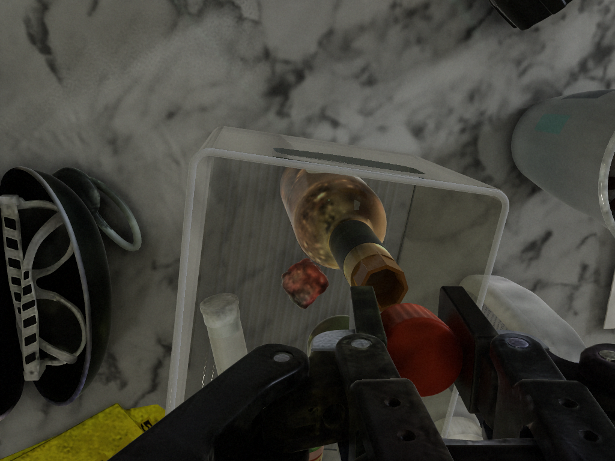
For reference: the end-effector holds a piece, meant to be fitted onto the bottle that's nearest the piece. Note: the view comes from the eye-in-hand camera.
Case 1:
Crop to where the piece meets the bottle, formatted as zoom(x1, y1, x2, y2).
zoom(300, 210, 500, 410)
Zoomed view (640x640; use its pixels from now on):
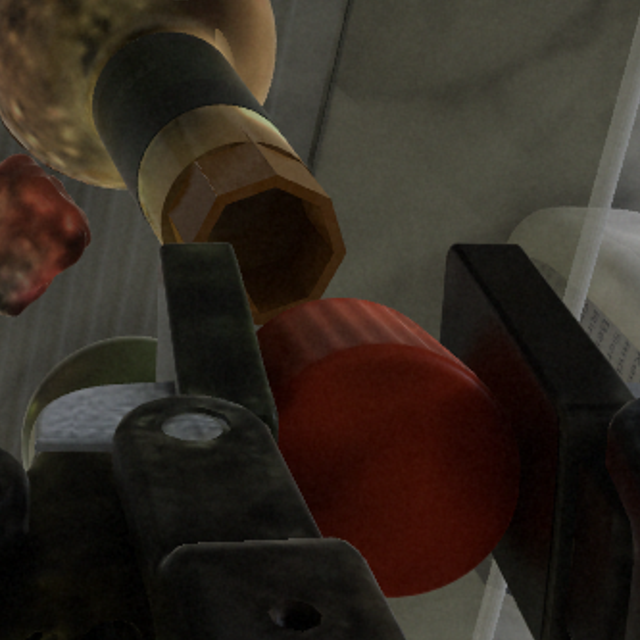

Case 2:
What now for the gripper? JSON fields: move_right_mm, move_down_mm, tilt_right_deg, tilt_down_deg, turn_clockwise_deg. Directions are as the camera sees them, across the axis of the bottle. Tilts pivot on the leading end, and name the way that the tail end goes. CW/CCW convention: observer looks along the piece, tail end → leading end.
{"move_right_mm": 2.4, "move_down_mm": -1.0, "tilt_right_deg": 6, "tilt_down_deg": 10, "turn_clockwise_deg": 0}
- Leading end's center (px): (341, 411)
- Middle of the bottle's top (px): (267, 251)
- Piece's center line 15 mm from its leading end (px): (375, 468)
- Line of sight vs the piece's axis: 22°
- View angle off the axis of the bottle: 28°
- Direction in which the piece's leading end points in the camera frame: [-0.01, -0.13, 0.99]
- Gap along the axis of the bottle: 36.2 mm
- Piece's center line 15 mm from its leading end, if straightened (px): (393, 494)
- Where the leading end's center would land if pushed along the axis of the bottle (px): (247, 260)
